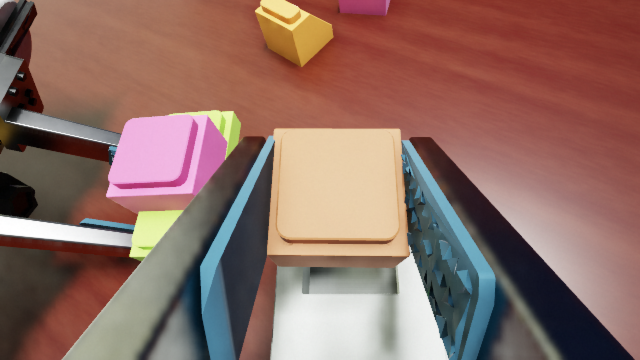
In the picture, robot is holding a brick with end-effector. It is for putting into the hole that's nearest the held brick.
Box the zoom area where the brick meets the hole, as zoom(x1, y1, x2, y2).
zoom(250, 110, 500, 360)
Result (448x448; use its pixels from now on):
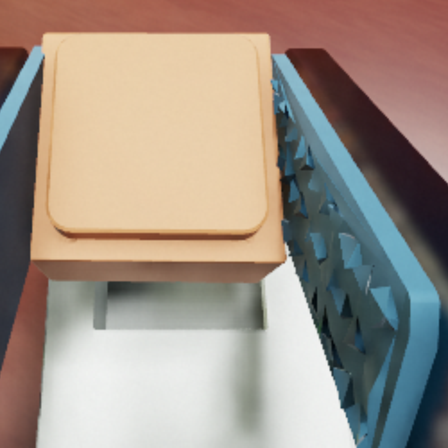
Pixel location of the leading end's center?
[153, 180]
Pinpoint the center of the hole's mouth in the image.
[177, 244]
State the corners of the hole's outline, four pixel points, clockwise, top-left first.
[99, 170], [255, 164], [268, 330], [92, 330]
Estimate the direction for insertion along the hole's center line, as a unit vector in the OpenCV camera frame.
[0.16, 0.44, 0.88]
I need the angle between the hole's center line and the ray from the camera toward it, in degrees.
16°
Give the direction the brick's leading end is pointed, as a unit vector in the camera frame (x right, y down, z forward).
[0.03, 0.36, 0.93]
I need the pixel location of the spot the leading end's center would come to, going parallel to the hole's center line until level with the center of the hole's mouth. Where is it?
[173, 243]
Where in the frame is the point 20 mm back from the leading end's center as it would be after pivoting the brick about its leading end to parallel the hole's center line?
[135, 124]
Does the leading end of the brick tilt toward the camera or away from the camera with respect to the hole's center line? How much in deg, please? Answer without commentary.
away, 7°
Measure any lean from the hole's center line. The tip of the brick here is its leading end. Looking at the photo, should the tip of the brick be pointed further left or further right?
It should be pointed further right.
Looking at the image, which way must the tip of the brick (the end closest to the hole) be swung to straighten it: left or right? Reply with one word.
right
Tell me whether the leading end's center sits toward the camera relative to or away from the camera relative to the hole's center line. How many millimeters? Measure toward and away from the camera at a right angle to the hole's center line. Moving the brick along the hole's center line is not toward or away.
away, 0.4 mm
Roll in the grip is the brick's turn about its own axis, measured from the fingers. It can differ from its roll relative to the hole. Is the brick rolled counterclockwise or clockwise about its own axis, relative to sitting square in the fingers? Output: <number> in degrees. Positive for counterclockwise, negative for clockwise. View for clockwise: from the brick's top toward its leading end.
0
